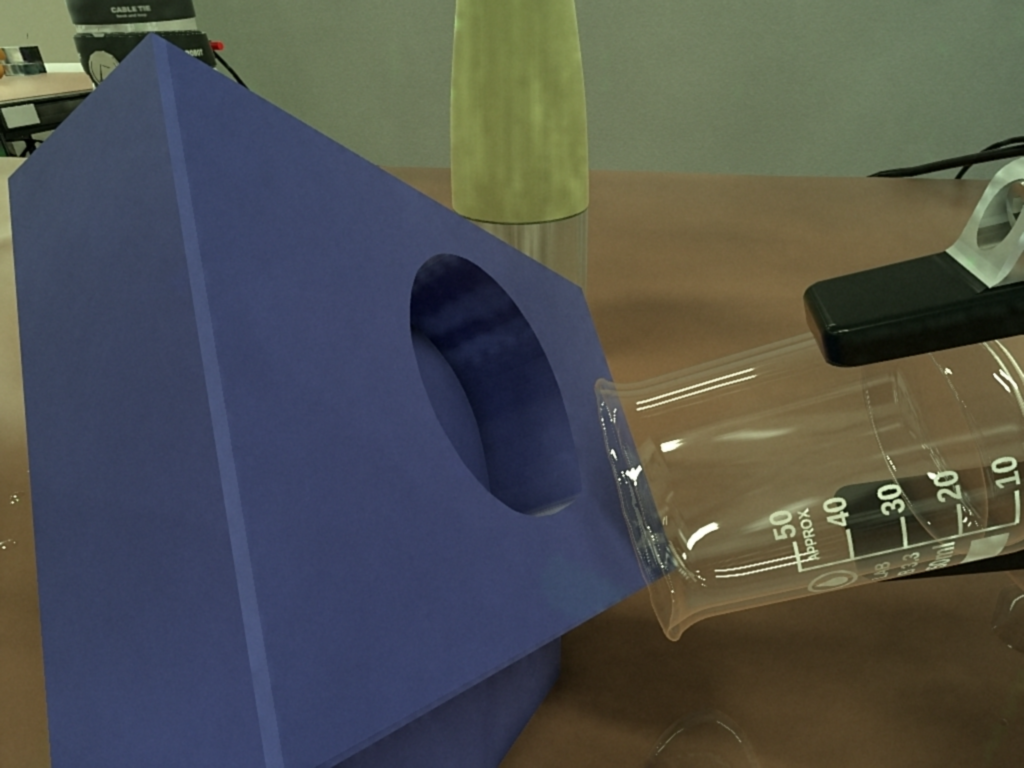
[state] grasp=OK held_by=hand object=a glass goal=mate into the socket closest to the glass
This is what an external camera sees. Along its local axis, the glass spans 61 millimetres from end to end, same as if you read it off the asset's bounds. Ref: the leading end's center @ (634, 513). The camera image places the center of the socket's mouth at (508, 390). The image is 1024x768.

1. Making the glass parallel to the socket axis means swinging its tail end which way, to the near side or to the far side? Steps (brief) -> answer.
If it were straight, the glass would be seen about 71° from end-on
It's seen about 86° from end-on
Its tail end leans 86 - 71 = 15° to the far side, so its leading end points to the near side
So: near side
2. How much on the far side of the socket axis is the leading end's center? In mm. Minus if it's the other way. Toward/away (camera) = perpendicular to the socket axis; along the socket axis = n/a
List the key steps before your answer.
Leading end at (634, 513), socket at (508, 390)
Gap along the axis ≈ 8.6 mm
Pushed straight in, it lands at (593, 526)
Its miss has a component of 33.1 px to the far side
Scale that way ≈ 2.21 px/mm
Offset = 33.1 / 2.21 = 15.0 mm
So: 15.0
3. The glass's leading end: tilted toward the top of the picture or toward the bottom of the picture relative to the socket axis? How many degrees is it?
up, 5°
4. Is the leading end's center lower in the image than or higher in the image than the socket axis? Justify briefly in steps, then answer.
Leading end at (634, 513), socket at (508, 390)
Gap along the axis ≈ 8.6 mm
Pushed straight in, it lands at (593, 526)
Its miss has a component of 156.8 px toward the bottom of the picture
Scale that way ≈ 5.41 px/mm
Offset = 156.8 / 5.41 = 29.0 mm
So: lower
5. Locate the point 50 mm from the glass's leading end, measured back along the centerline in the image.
(916, 443)
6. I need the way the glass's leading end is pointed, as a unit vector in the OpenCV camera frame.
[-0.94, 0.28, 0.19]
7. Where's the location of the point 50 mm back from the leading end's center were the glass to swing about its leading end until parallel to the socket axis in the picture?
(928, 423)
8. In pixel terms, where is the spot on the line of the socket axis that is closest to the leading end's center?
(549, 372)
